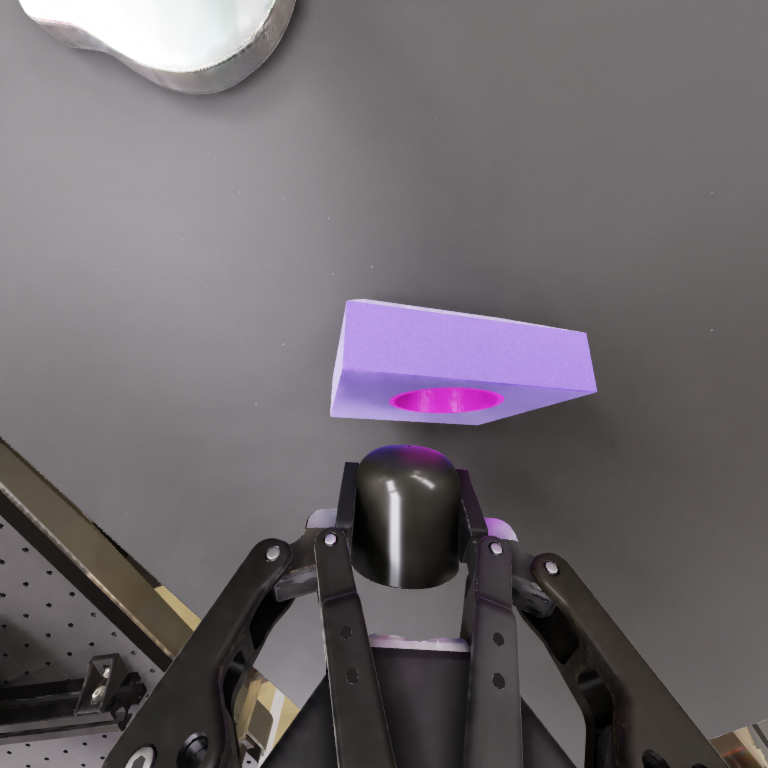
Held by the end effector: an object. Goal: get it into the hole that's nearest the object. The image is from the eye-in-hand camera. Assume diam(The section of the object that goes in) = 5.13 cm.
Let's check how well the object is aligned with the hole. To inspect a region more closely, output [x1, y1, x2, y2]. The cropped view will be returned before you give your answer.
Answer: [240, 330, 590, 680]
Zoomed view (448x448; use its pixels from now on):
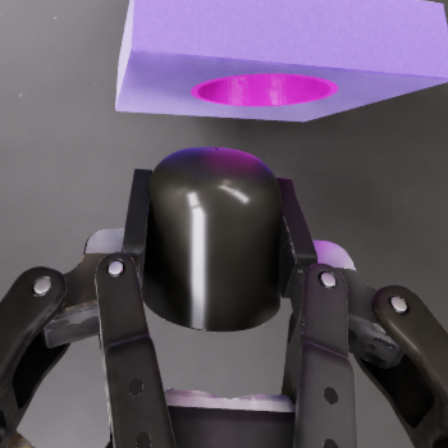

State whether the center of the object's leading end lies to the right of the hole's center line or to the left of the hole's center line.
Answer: Left

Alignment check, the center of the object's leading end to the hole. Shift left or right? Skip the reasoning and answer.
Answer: Right

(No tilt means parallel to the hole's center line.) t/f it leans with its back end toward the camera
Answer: false
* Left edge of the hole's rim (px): [197, 93]
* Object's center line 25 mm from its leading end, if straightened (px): [215, 217]
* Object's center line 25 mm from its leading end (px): [212, 214]
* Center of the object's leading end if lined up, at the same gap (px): [263, 149]
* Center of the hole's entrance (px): [261, 92]
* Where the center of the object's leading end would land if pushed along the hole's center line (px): [214, 92]

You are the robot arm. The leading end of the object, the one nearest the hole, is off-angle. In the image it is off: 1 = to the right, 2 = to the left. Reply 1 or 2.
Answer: 1

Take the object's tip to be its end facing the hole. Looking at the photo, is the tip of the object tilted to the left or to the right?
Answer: To the right.
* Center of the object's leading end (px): [214, 148]
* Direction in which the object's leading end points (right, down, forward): [0.05, -0.99, 0.09]
